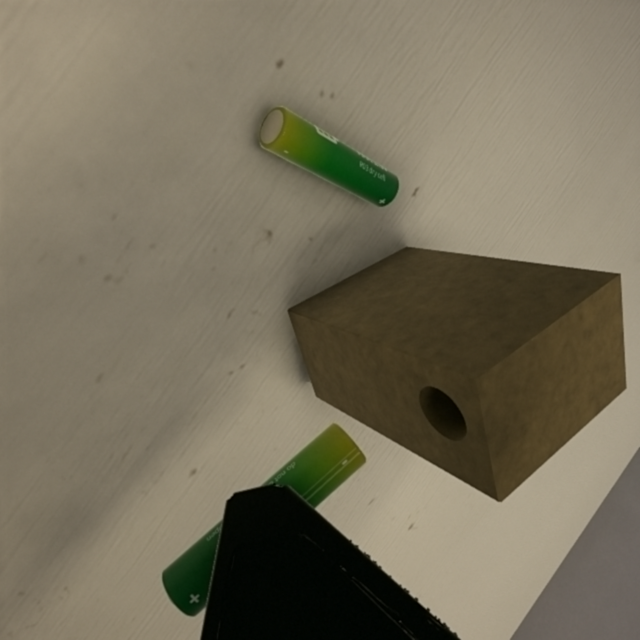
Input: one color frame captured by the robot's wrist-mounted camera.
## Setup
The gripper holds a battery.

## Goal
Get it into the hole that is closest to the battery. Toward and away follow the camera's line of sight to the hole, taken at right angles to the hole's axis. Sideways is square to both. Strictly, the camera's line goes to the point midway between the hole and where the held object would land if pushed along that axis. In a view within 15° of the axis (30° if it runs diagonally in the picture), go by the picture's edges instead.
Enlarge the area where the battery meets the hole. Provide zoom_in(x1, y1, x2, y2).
zoom_in(260, 260, 540, 540)
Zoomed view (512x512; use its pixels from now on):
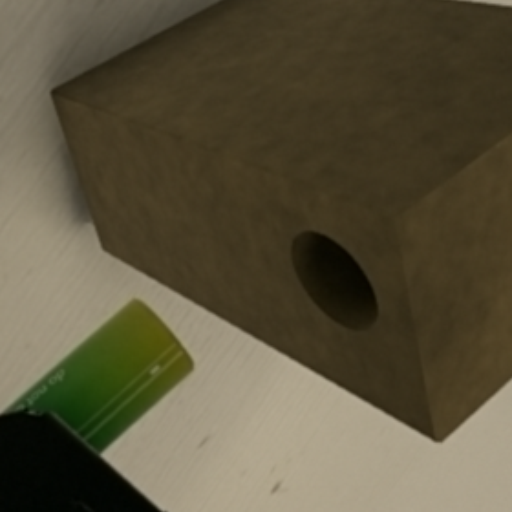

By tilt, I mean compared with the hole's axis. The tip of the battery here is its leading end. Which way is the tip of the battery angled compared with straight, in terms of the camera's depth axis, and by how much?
Toward the camera, 17°

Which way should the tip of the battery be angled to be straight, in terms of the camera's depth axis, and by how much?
Away from the camera, 17°

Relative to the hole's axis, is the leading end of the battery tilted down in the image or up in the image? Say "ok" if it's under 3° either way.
Up

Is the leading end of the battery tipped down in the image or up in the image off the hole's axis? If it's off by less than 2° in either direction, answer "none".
Up

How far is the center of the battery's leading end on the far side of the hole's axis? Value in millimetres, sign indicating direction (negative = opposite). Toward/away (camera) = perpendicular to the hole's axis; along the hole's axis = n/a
+1.3

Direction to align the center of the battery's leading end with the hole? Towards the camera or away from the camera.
Towards
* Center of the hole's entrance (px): [332, 281]
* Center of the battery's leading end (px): [167, 329]
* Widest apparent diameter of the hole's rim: 119 px
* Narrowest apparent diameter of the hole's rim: 59 px
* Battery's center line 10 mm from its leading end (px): [97, 391]
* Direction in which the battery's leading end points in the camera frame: [0.76, -0.63, 0.18]
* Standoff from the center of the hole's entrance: 19.9 mm
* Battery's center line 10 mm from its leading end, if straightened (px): [94, 380]
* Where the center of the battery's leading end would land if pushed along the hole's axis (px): [295, 240]
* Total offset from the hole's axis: 6.4 mm
